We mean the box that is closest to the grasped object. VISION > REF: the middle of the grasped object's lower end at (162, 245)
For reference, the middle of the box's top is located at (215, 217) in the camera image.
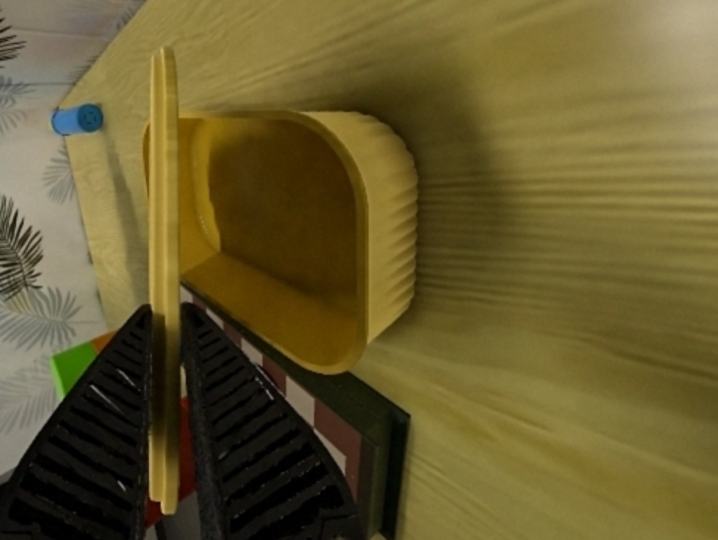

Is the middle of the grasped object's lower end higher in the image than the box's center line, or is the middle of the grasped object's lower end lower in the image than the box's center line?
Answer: lower
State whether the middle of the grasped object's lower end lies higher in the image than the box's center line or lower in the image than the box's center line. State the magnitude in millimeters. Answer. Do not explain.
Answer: 7.4 mm lower
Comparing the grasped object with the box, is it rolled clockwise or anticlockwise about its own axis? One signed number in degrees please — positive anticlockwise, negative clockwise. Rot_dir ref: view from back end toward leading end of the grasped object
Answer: 19
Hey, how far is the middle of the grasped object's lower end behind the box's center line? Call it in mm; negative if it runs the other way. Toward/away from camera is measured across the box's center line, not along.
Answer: -33.3
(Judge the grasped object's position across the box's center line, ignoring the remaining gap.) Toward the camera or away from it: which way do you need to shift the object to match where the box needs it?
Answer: Away
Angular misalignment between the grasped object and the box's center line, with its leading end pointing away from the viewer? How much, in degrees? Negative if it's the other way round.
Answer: -23
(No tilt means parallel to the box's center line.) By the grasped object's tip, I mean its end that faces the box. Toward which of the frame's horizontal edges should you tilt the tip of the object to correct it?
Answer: Toward the top edge
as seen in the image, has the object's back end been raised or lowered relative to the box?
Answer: it's been raised.
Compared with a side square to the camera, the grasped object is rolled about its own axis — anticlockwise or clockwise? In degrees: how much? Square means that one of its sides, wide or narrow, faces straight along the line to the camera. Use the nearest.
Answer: 2 deg clockwise
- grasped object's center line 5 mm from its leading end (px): (154, 245)
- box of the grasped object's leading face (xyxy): [157, 48, 180, 511]
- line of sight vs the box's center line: 57 deg
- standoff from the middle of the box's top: 65.4 mm
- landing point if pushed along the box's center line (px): (243, 218)
